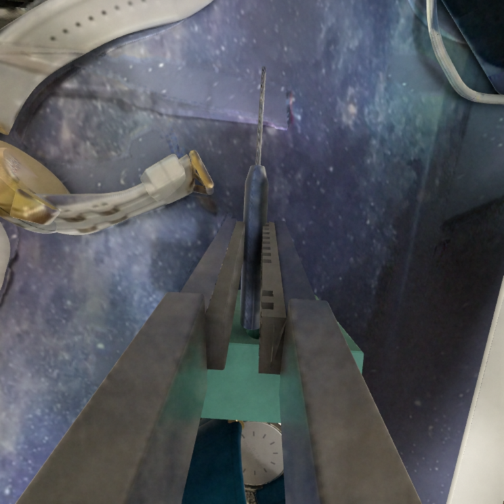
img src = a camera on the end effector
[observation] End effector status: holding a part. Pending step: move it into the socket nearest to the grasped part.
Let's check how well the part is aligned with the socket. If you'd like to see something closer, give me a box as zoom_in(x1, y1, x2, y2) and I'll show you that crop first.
zoom_in(130, 170, 310, 350)
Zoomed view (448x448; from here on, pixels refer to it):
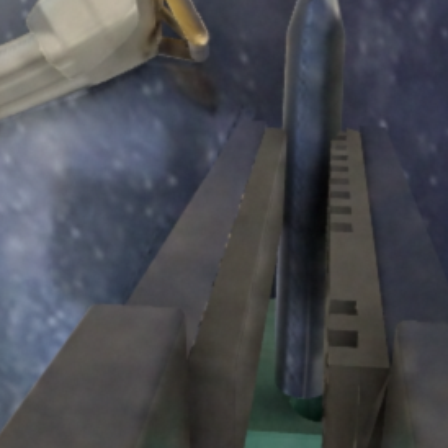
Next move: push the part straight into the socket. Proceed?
Not yet. Move the part 3 mm right. Then push it straight in.
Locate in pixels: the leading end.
(302, 385)
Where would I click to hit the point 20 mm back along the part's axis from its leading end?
(308, 245)
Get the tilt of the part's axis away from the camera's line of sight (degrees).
69
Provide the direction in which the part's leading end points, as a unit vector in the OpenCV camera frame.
[-0.04, 0.99, 0.11]
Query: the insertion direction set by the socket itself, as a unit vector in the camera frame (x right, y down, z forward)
[-0.06, 0.99, 0.10]
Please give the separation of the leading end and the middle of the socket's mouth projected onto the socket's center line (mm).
2
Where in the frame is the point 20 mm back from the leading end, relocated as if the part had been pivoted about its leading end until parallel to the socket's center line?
(310, 245)
